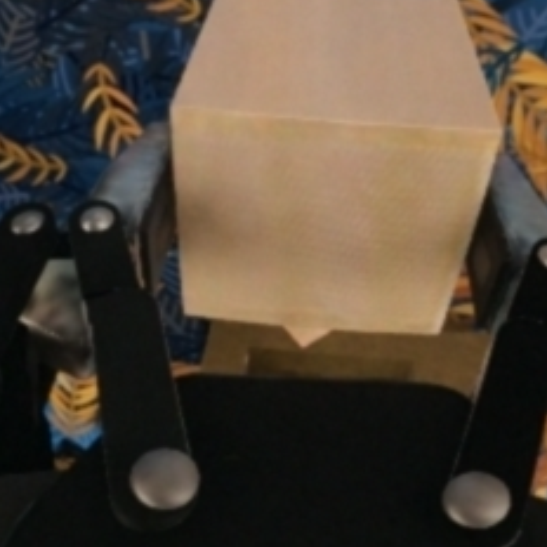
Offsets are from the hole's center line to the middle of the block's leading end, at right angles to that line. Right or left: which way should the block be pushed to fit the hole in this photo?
It should be pushed to the right.
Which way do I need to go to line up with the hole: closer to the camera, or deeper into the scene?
Closer to the camera.
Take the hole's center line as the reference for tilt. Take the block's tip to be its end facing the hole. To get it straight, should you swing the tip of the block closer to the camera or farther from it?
closer
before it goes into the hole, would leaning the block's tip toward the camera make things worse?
no
